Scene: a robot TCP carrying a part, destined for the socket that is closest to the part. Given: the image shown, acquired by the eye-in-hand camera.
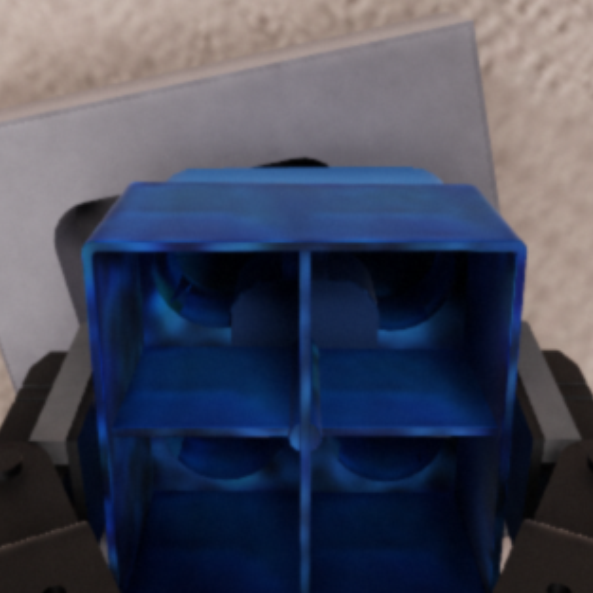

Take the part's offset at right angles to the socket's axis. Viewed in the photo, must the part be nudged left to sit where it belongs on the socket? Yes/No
Yes
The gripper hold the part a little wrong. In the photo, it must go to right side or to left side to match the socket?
Left side
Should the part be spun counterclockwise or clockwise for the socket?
Counterclockwise
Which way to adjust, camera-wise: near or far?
Far.
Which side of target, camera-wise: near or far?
Near.
